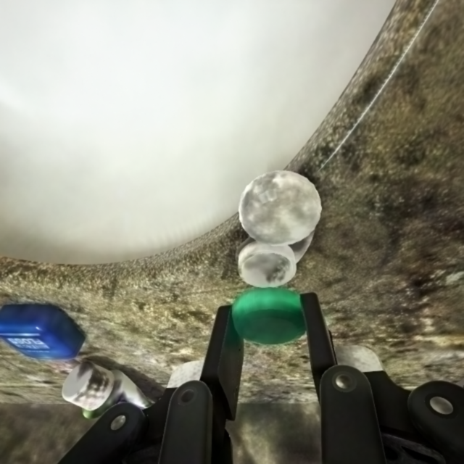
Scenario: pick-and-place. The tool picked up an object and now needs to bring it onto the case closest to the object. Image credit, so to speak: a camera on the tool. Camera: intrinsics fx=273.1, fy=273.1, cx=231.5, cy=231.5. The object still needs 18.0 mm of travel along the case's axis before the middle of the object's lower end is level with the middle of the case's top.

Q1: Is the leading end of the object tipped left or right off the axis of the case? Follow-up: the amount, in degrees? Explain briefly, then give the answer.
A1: Leading end at [269, 309]
10 mm back along its center line: [270, 331]
If it were straight, that would be at [270, 331]
The difference has a component of 0.5 px left
At about 2.52 px/mm, that's 0.5 / 2.52 = 0.2 mm
Its back end leans asin(0.2 / 10) = 1° that way, so its leading end points right
So: right, 1 degree
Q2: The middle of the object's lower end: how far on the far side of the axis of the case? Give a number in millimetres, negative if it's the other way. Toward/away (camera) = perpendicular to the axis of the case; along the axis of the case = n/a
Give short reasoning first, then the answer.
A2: Leading end at [269, 309], case at [267, 270]
Gap along the axis ≈ 18.0 mm
Pushed straight on, it lands at [267, 275]
Its miss has a component of 5.0 px away from the camera
Scale that way ≈ 1.35 px/mm
Offset = 5.0 / 1.35 = 3.7 mm
So: 3.7
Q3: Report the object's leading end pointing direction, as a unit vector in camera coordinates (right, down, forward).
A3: [0.06, -0.67, 0.74]
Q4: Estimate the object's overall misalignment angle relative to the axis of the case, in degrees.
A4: 1 degree
